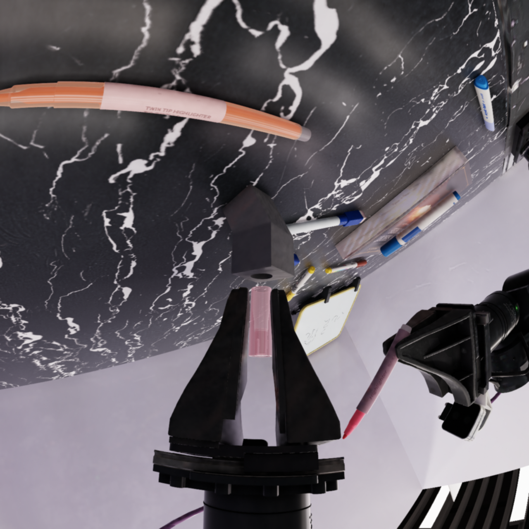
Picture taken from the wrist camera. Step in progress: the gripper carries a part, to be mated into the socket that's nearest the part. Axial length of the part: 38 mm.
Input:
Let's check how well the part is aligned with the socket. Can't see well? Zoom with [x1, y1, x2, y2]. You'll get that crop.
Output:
[200, 240, 330, 370]
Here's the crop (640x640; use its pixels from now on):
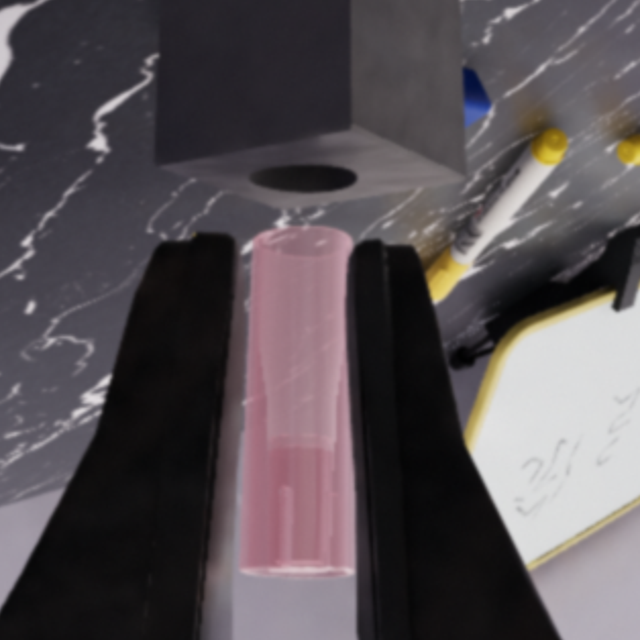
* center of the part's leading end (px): (304, 242)
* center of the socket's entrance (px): (304, 179)
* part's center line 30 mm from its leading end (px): (300, 497)
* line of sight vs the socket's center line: 75°
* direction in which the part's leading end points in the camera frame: [0.01, -0.91, 0.42]
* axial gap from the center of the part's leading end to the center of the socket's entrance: 10 mm
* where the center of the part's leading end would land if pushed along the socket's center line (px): (304, 163)
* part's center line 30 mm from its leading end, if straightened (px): (303, 500)
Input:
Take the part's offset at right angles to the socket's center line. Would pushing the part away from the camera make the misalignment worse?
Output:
No
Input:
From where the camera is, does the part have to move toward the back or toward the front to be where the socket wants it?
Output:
back
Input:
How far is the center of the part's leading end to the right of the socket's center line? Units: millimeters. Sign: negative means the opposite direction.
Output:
0
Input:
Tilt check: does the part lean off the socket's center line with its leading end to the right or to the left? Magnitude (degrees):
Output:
right, 1°
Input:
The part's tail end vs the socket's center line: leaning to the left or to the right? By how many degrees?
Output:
left, 1°
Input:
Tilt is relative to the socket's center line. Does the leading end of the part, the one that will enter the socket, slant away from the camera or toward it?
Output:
away
